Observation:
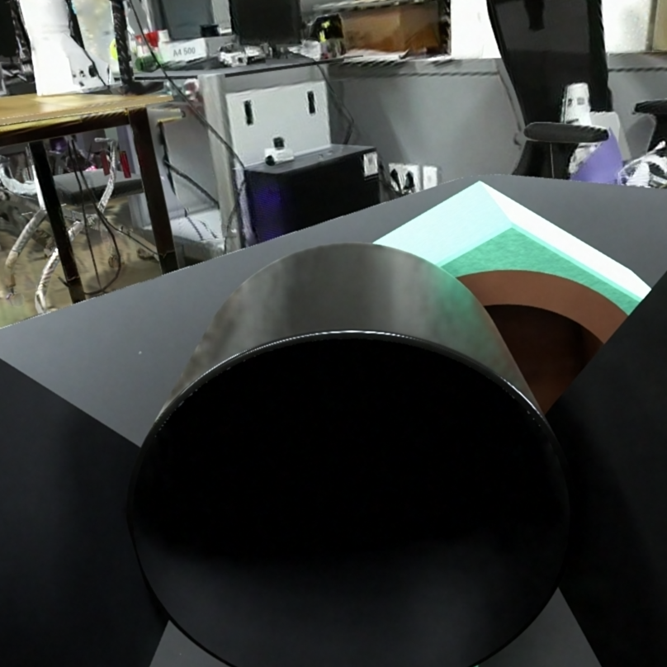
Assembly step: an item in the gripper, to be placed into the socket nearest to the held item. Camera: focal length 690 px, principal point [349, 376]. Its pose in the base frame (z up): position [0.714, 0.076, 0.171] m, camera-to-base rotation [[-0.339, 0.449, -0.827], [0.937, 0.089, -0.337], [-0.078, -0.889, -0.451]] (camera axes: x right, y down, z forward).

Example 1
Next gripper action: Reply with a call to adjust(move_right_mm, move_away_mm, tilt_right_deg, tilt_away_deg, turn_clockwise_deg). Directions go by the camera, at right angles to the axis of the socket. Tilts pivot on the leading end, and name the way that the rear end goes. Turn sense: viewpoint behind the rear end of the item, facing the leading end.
adjust(24.2, 22.8, -1, 2, 0)
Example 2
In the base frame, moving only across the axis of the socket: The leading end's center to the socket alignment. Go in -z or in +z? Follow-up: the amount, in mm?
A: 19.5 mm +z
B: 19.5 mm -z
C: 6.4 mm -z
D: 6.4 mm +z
B
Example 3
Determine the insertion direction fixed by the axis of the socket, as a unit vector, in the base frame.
[-0.94, -0.33, 0.00]
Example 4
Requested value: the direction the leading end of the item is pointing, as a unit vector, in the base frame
[-0.94, -0.34, -0.03]
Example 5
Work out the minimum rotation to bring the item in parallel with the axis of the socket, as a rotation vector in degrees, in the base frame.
[-1, 2, 0]
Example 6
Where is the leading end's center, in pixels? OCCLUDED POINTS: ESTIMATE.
[352, 356]
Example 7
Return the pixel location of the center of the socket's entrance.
[493, 429]
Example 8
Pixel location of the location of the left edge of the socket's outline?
[362, 451]
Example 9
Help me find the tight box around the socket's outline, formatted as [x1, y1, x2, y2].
[359, 304, 628, 534]
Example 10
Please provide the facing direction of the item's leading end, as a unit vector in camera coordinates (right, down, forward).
[0.01, -0.43, 0.90]
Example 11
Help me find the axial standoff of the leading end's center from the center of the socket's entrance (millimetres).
2.6 mm
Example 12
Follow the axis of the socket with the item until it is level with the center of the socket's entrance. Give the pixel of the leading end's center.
[352, 350]
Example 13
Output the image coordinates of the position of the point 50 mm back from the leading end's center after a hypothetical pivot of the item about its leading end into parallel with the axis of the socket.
[349, 531]
